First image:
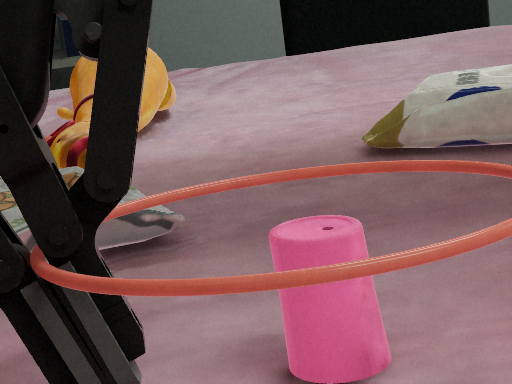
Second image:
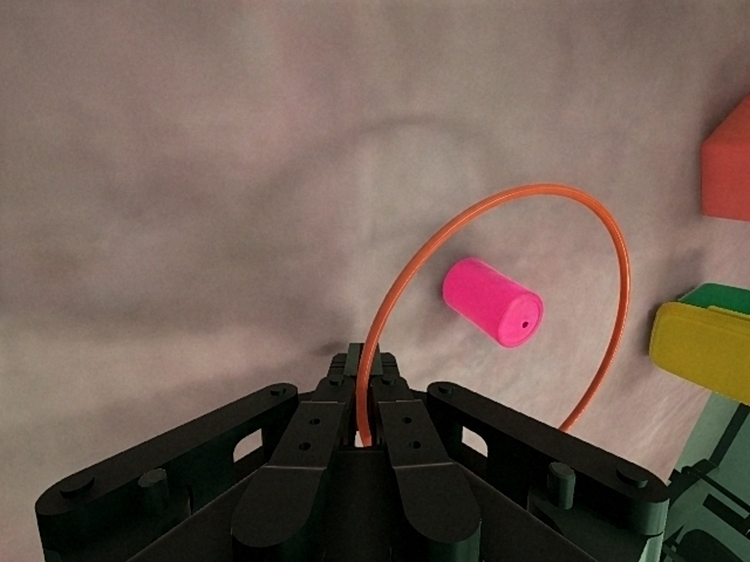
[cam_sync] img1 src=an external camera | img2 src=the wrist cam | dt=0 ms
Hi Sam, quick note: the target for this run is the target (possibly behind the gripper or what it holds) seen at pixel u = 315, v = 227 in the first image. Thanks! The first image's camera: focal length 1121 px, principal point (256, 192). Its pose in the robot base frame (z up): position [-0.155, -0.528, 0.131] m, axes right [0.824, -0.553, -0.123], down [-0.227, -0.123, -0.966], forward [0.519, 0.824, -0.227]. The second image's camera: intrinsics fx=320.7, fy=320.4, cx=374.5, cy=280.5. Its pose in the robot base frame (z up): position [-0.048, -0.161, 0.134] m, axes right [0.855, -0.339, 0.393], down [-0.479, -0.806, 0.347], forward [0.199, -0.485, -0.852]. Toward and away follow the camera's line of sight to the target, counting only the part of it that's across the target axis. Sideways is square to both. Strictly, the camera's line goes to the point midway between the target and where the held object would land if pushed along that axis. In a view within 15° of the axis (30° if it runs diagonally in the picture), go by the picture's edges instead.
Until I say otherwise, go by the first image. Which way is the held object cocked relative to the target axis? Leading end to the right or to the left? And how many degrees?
1° right

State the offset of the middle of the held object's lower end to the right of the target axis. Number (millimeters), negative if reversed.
-6

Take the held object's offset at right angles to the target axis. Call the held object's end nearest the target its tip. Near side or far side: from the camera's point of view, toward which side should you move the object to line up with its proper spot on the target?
Far side

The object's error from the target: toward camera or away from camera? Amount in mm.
Toward camera, 14 mm.

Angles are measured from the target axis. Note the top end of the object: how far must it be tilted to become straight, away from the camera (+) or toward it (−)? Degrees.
-3°

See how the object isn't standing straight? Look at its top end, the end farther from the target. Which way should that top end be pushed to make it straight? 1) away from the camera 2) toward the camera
2

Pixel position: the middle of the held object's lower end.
(291, 222)

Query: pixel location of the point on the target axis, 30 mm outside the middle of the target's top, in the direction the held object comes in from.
(303, 127)

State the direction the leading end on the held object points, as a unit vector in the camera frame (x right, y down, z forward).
[0.13, 0.98, 0.17]

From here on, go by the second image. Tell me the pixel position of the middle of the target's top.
(521, 321)

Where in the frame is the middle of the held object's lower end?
(511, 356)

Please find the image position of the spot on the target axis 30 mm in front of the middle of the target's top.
(584, 358)

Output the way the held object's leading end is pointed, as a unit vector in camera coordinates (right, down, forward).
[-0.39, -0.29, 0.87]

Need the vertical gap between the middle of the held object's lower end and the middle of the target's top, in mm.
6

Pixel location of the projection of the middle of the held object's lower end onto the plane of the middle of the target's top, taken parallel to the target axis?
(500, 349)

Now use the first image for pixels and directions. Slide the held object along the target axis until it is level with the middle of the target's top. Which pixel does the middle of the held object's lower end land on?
(294, 243)
